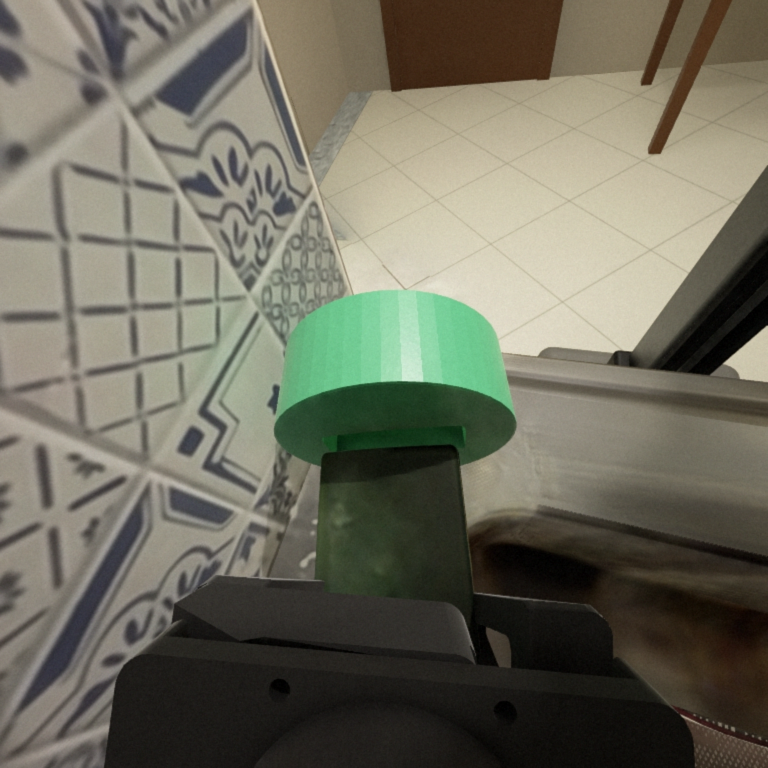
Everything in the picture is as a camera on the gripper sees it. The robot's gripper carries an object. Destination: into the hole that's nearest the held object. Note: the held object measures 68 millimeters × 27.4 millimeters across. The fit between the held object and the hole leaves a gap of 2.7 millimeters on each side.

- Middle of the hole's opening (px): [394, 441]
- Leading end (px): [390, 452]
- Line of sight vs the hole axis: 68.8°
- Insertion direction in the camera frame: [-0.02, -0.86, 0.51]
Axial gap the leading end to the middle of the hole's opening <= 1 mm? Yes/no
No
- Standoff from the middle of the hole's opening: 6.4 mm
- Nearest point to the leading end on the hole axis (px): [395, 453]
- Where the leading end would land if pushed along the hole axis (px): [389, 440]
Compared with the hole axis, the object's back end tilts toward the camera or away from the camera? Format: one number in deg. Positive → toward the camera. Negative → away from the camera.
-4.5
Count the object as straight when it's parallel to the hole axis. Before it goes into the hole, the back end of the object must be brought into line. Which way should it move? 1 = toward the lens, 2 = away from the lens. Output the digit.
1
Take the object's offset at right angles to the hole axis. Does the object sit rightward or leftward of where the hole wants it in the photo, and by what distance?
Leftward, 2.5 mm
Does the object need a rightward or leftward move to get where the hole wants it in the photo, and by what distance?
Rightward, 2.5 mm
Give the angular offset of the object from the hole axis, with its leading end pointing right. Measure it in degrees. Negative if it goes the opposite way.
-0.3
